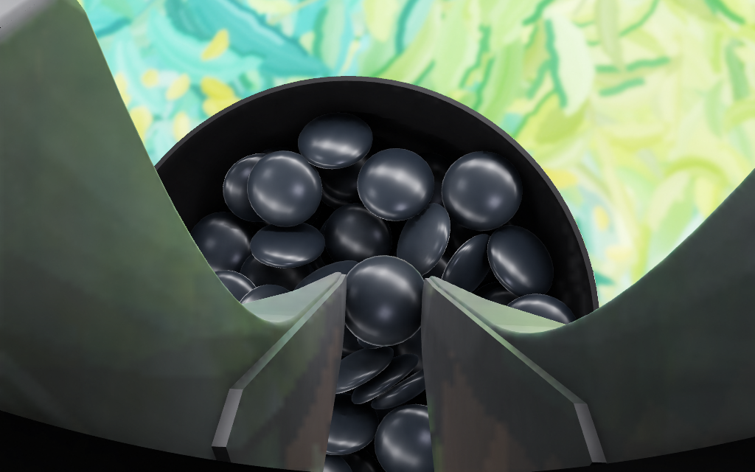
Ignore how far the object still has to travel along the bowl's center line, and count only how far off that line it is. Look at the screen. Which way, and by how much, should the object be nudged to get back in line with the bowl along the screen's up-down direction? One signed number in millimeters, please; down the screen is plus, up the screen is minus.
+3.8 mm
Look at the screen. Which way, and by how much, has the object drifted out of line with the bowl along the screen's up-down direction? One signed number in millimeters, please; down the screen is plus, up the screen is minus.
-3.8 mm
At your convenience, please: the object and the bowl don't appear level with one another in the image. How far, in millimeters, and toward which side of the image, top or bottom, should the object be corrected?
Toward the bottom, 3.8 mm
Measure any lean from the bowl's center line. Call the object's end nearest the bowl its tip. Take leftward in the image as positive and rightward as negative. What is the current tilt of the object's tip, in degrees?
8°
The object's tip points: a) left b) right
a
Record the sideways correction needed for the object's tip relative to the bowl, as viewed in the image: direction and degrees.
Right, 8°
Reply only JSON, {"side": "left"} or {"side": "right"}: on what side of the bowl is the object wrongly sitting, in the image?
{"side": "right"}
